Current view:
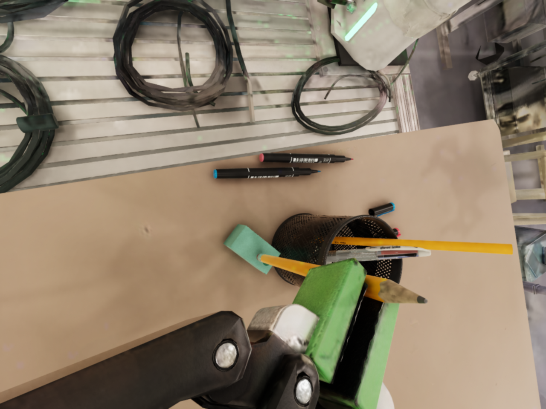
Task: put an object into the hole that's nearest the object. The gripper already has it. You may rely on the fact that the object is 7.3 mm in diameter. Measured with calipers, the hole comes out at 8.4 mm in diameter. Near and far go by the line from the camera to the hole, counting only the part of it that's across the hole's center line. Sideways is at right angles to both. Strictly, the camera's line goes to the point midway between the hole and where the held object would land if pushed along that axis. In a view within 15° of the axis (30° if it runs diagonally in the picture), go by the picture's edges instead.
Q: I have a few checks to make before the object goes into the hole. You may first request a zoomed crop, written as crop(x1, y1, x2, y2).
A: crop(210, 210, 310, 310)
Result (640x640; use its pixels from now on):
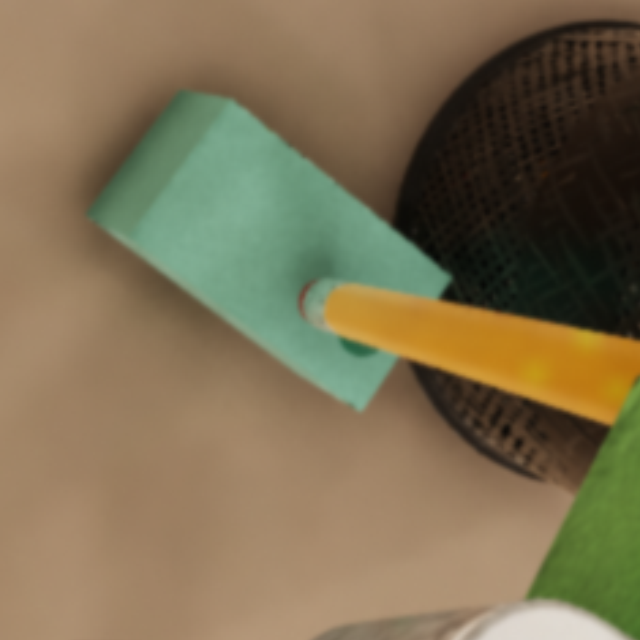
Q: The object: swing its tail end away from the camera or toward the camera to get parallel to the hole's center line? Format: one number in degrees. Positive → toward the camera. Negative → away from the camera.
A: -9
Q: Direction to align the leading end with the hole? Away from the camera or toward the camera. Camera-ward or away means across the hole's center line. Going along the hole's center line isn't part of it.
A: Away
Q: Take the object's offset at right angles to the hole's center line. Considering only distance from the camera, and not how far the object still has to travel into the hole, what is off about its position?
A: It is too close to the camera
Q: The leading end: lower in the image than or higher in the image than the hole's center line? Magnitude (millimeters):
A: Higher, 0.7 mm
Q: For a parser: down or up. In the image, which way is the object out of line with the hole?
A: up
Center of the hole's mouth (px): (364, 329)
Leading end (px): (319, 302)
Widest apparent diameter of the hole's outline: 57 px
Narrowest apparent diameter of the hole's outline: 50 px
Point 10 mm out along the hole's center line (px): (390, 341)
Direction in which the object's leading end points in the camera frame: [-0.29, 0.13, 0.95]
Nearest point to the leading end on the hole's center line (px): (369, 331)
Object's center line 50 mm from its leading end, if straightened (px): (468, 372)
